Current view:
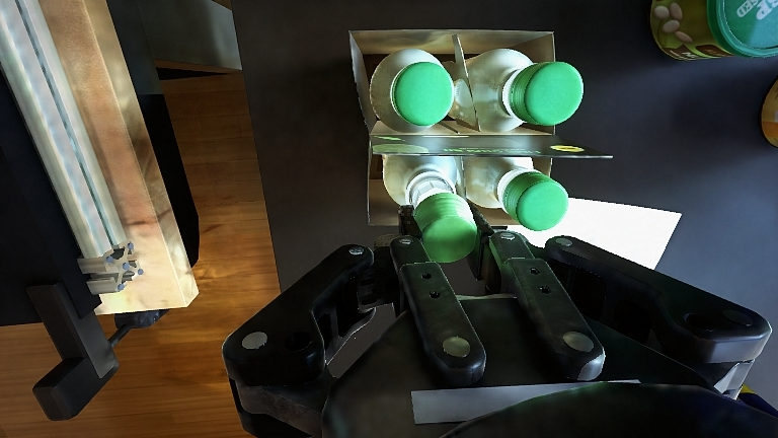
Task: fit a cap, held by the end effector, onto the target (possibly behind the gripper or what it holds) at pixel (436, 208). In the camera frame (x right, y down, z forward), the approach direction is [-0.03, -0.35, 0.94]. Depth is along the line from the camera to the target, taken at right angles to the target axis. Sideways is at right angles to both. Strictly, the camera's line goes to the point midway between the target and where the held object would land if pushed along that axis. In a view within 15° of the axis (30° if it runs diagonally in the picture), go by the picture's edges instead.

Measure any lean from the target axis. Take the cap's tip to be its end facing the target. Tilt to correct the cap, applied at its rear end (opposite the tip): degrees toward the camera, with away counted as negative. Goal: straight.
14°
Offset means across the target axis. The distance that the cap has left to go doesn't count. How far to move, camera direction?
2 mm toward the camera.
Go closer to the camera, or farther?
Closer.
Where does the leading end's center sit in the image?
(441, 216)
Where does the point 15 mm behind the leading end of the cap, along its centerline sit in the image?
(447, 238)
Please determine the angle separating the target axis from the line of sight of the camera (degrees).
21°
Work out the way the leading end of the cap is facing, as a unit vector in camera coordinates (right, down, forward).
[-0.05, -0.59, 0.81]
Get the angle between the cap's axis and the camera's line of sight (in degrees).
37°
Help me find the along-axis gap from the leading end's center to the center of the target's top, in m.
0.008 m
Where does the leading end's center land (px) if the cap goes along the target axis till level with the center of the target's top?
(438, 211)
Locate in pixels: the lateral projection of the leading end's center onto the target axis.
(439, 214)
